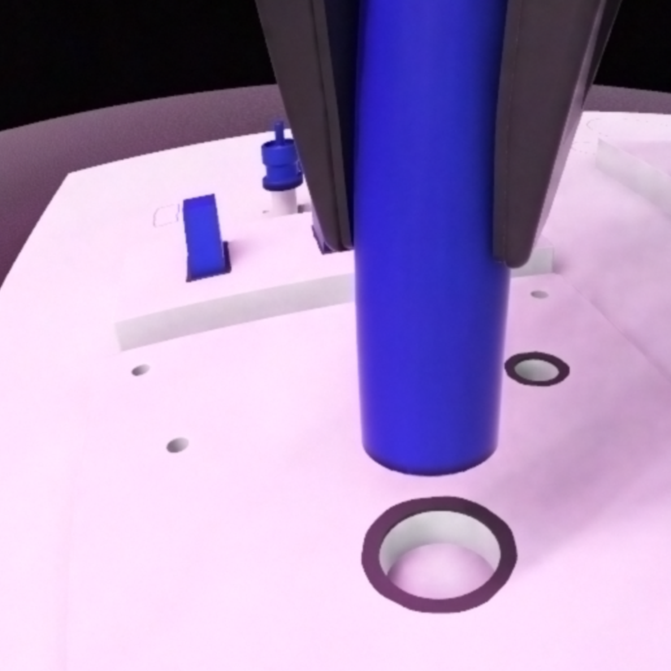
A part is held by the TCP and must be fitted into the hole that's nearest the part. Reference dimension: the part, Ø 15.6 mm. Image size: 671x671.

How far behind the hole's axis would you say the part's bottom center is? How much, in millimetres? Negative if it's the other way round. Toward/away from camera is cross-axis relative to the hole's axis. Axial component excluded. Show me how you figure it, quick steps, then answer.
Bottom at (430, 440), hole at (439, 550)
Gap along the axis ≈ 22.7 mm
Pushed straight in, it lands at (435, 570)
Its miss has a component of 19.4 px toward the viewer
Scale that way ≈ 5.47 px/mm
Offset = 19.4 / 5.47 = 3.5 mm
=> -3.5
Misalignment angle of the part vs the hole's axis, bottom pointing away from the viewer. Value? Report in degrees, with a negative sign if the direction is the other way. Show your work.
Bottom at (430, 440)
30 mm back along its center line: (436, 171)
If it were straight, that would be at (429, 180)
The difference has a component of 11.4 px away from the viewer
At about 3.1 px/mm, that's 11.4 / 3.1 = 3.7 mm
Its back end leans asin(3.7 / 30) = 7° that way, so its bottom points toward the viewer
=> -7
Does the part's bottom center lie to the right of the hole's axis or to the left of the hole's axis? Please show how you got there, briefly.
Bottom at (430, 440), hole at (439, 550)
Gap along the axis ≈ 22.7 mm
Pushed straight in, it lands at (435, 570)
Its miss has a component of 5.1 px to the left
Scale that way ≈ 7.21 px/mm
Offset = 5.1 / 7.21 = 0.7 mm
=> Left
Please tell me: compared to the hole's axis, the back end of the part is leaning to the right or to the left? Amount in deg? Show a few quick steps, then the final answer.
Bottom at (430, 440)
30 mm back along its center line: (436, 171)
If it were straight, that would be at (429, 180)
The difference has a component of 7.5 px to the right
At about 10.89 px/mm, that's 7.5 / 10.89 = 0.7 mm
Its back end leans asin(0.7 / 30) = 1° that way, so its bottom points to the left
=> Right, 1°
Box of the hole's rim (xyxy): [378, 507, 500, 598]
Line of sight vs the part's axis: 58°
